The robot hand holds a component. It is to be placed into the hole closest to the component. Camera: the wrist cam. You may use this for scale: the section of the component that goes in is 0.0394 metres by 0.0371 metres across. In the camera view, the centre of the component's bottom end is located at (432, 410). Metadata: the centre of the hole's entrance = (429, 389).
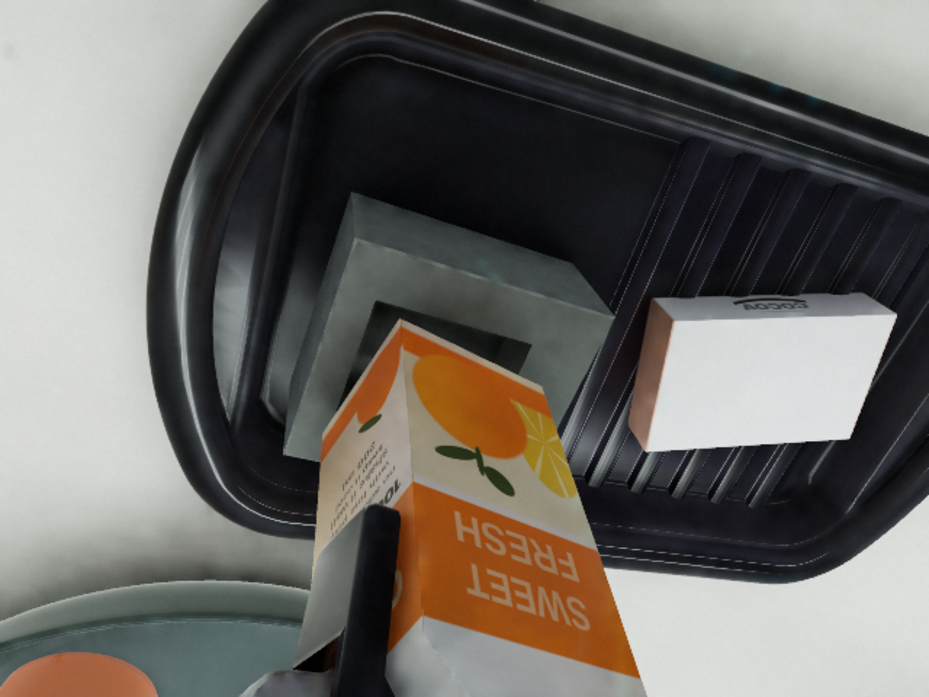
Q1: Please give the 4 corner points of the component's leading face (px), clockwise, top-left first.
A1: (400, 317), (542, 386), (459, 486), (321, 433)
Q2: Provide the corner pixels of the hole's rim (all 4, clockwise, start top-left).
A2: (375, 300), (533, 344), (475, 464), (327, 433)
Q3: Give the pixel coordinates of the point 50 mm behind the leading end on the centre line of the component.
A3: (454, 585)
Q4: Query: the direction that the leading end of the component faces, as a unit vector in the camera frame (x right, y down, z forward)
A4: [-0.12, -0.56, 0.82]
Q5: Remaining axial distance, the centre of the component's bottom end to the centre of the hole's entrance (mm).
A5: 8.3 mm
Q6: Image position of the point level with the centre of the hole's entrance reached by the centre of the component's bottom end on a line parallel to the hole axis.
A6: (428, 391)
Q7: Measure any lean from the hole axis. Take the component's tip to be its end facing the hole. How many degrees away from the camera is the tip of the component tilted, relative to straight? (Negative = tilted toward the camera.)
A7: -4°
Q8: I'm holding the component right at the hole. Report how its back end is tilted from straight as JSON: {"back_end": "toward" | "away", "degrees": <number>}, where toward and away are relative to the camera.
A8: {"back_end": "away", "degrees": 4}
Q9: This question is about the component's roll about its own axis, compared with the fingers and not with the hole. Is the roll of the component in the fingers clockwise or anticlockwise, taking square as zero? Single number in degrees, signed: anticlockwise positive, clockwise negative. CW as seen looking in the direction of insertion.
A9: -1
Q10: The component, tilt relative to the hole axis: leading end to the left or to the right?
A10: right
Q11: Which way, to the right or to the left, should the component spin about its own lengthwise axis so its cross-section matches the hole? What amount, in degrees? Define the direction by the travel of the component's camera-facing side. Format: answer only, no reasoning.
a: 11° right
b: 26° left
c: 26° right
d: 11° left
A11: d
